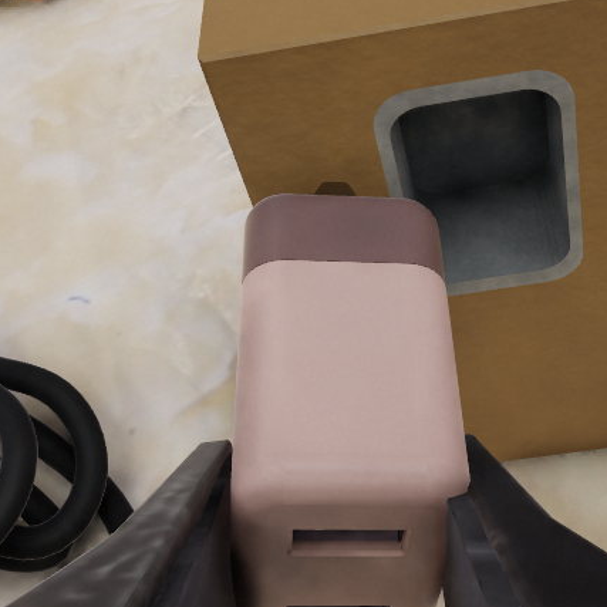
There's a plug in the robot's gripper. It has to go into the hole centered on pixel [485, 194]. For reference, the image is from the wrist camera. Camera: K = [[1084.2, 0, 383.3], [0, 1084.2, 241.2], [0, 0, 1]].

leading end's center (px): [331, 214]
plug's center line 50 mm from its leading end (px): [339, 492]
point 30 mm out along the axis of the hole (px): [507, 336]
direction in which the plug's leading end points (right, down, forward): [-0.05, -0.71, 0.70]
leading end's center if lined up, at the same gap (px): [491, 231]
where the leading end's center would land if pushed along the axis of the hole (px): [331, 177]

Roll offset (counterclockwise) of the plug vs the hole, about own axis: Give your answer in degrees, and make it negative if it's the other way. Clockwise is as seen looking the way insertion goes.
-16

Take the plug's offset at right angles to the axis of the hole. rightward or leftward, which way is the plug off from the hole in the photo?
leftward

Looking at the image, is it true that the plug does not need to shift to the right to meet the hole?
No

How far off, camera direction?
7 mm too close to the camera.

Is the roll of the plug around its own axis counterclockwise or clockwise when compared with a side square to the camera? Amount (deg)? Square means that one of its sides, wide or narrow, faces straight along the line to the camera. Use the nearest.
clockwise, 5 deg

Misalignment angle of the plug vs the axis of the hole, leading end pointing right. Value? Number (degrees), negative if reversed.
0

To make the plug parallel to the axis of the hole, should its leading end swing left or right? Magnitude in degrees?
0 deg

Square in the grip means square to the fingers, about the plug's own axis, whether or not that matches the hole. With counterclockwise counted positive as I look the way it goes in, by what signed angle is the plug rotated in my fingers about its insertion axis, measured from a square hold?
-7°

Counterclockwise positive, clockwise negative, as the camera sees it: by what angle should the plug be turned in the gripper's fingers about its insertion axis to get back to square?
7°
